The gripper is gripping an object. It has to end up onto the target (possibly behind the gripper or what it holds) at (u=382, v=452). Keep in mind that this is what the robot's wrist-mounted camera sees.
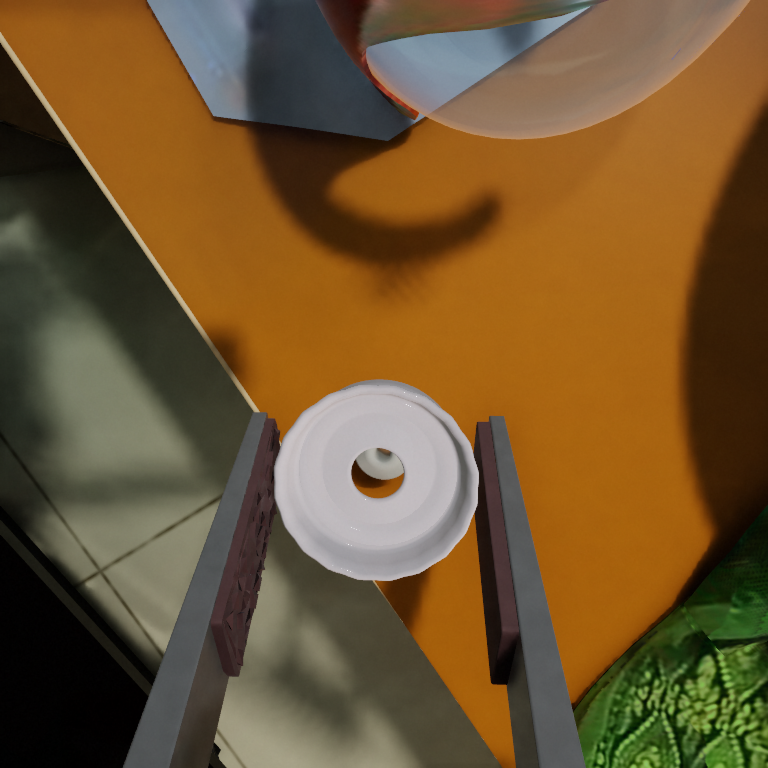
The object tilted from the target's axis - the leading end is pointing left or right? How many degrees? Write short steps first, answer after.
Leading end at [380, 456]
20 mm back along its center line: [376, 481]
If it were straight, that would be at [370, 482]
The difference has a component of 5.3 px right
At about 4.29 px/mm, that's 5.3 / 4.29 = 1.2 mm
Its back end leans asin(1.2 / 20) = 3° that way, so its leading end points left
Answer: 3° left
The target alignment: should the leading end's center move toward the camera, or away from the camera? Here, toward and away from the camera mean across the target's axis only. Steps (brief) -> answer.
Leading end at [380, 456], target at [382, 452]
Gap along the axis ≈ 10.9 mm
Pushed straight on, it lands at [384, 444]
Its miss has a component of 7.7 px toward the camera
Scale that way ≈ 3.39 px/mm
Offset = 7.7 / 3.39 = 2.3 mm
Answer: away
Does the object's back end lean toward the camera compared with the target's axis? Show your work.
If it were straight, the object would be seen about 19° from end-on
It's seen about 17° from end-on
Its back end leans 19 - 17 = 2° toward the camera, so its leading end points away from the camera
Answer: yes
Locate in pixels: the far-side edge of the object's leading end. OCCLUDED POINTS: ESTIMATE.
[354, 525]
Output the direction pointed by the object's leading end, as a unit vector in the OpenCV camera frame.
[0.04, -0.18, 0.98]
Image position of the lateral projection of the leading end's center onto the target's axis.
[378, 464]
